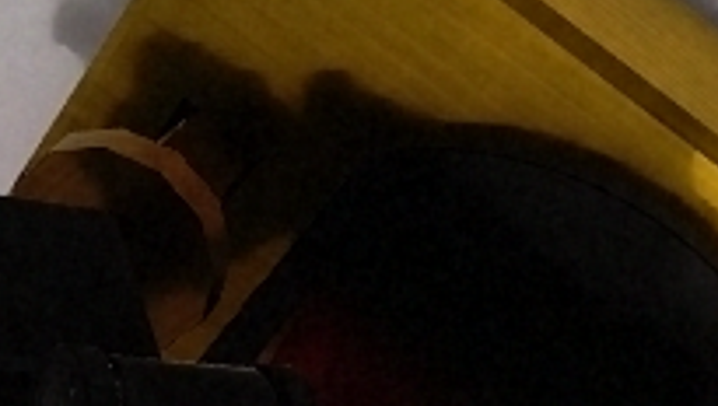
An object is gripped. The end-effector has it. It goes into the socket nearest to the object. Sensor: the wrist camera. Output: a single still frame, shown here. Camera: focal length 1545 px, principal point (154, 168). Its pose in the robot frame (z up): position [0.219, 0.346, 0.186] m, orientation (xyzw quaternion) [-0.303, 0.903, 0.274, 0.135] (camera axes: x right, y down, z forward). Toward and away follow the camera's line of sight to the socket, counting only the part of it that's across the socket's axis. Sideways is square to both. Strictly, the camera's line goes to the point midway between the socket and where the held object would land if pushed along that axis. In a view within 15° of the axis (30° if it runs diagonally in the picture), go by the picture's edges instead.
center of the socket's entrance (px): (198, 160)
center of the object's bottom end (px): (205, 148)
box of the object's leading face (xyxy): [162, 105, 249, 190]
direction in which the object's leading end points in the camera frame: [0.41, -0.41, 0.81]
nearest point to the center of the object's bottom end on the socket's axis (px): (192, 166)
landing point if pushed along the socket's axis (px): (211, 142)
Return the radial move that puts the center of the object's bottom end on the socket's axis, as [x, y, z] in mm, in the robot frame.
[0.0, 3.2, 0.0]
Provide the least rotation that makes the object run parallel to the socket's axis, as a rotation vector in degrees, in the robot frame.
[0, 0, 0]
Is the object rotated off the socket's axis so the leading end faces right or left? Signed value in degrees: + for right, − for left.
0
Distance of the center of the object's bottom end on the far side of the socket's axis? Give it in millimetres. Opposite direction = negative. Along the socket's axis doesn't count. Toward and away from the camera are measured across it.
-3.2
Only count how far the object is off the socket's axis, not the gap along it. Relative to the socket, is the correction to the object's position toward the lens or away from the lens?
Away from the lens
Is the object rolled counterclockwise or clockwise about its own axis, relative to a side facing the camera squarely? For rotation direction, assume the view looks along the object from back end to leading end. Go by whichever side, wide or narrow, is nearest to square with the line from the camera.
clockwise
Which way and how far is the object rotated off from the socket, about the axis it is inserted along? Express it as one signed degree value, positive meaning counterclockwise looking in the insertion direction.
-13°
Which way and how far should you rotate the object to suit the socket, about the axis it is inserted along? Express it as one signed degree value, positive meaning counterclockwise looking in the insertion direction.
+13°
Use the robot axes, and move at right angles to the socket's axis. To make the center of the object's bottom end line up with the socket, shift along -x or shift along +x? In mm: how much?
0.0 mm
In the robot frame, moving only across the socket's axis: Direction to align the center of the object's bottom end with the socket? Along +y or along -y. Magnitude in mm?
+y, 3.2 mm
